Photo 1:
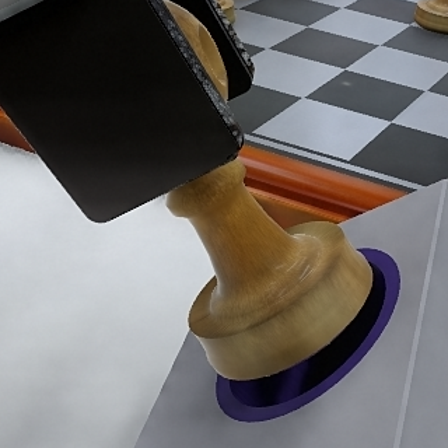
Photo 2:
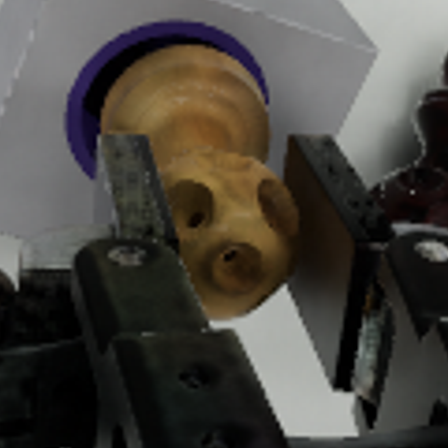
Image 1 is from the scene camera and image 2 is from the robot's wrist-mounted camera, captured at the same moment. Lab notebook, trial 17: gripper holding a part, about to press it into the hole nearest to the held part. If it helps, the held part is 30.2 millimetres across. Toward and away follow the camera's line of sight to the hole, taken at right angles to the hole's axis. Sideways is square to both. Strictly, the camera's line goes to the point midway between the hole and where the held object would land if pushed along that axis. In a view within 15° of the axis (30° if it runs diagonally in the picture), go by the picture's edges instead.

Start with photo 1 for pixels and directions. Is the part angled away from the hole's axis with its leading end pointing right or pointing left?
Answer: Left
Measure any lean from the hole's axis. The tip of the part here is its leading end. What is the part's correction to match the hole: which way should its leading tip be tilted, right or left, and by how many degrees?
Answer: Right, 7 degrees
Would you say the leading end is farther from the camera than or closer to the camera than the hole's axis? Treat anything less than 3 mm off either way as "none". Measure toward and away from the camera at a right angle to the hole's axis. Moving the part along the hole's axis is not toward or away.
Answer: none
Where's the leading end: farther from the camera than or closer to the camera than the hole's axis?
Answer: Closer
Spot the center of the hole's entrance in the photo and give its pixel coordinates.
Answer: (306, 328)
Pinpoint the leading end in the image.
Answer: (294, 317)
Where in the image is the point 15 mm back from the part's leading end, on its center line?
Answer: (246, 248)
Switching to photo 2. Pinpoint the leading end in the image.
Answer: (183, 122)
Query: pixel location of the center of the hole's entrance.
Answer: (168, 115)
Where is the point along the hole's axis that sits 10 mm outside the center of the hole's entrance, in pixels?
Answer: (177, 142)
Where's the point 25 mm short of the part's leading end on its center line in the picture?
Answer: (204, 181)
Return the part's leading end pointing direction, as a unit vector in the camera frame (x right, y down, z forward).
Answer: [0.01, -0.31, 0.95]
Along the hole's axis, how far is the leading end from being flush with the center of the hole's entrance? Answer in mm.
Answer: 4.2 mm
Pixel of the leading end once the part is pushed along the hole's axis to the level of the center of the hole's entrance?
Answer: (178, 111)
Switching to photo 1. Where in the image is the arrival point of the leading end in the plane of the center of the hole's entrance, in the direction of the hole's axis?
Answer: (309, 333)
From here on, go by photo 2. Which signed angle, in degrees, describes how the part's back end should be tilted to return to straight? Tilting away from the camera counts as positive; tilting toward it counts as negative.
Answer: +7°
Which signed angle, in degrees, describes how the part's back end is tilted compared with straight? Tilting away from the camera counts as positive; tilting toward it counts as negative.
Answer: -7°
